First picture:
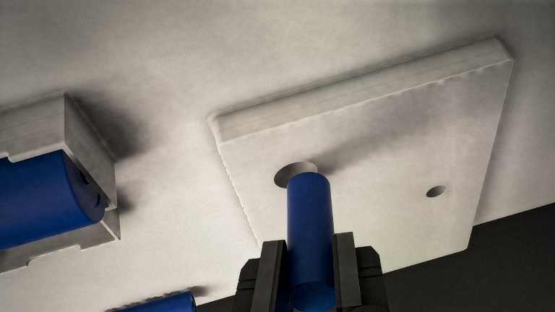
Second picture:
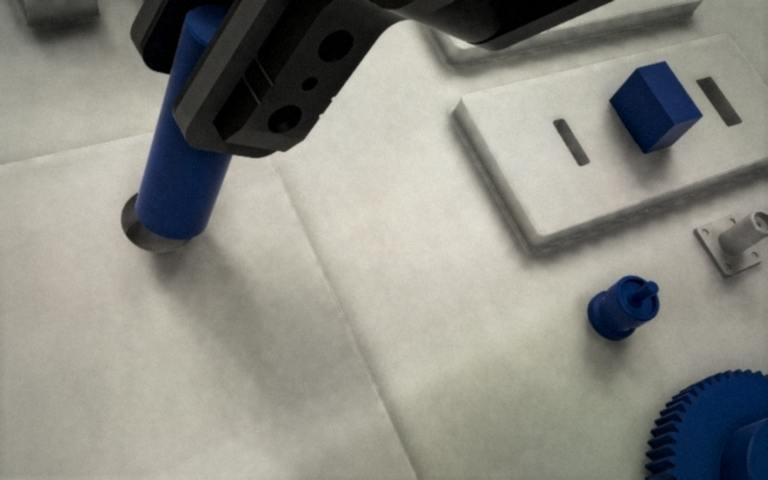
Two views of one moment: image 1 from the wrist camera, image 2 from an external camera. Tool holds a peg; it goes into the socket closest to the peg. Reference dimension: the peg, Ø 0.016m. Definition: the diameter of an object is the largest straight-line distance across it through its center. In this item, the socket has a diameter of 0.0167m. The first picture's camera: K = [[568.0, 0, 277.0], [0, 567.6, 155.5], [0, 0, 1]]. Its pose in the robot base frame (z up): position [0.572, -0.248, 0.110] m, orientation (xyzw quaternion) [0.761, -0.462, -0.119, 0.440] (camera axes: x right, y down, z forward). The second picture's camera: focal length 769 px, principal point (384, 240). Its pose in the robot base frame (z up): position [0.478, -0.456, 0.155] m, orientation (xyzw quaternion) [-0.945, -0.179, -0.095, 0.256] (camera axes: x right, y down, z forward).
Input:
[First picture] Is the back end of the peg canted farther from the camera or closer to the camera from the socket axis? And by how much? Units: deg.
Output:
Closer, 15°
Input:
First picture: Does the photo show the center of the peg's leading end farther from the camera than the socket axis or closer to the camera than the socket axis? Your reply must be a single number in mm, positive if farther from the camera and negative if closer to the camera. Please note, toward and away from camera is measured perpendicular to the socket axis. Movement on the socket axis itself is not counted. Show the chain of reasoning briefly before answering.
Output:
The first picture: leading end at (308, 186), socket at (295, 175)
The second picture: leading end at (172, 214), socket at (159, 219)
Let g be the gap along the axis, d the offset away from the first picture's camera, and s the offset to the right in the first picture
s ≈ 3.2 mm
In the first picture it looks 5.3 mm out along the axis: 0.84 g + 0.55 d = 5.3
In the second picture it looks 2.5 mm across the axis (right is positive): -0.92 d + 0.39 s = 2.5
Solving: g = 7.2 mm, d = -1.4 mm
Answer: -1.4
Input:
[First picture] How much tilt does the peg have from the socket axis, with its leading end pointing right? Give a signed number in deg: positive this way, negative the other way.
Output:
11
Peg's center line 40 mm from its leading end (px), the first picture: (312, 274)
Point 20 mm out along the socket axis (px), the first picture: (309, 220)
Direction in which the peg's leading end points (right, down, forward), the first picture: [0.01, -0.65, 0.76]
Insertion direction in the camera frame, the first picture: [-0.23, -0.78, 0.58]
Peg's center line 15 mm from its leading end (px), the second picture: (187, 165)
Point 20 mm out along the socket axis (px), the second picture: (162, 173)
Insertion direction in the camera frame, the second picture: [-0.27, 0.45, 0.85]
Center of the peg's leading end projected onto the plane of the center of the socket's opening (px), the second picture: (170, 229)
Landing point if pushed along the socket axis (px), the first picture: (303, 171)
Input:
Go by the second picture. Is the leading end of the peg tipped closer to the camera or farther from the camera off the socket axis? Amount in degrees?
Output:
Closer, 16°
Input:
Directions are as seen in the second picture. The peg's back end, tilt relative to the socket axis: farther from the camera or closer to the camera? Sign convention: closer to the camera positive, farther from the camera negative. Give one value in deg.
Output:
-16
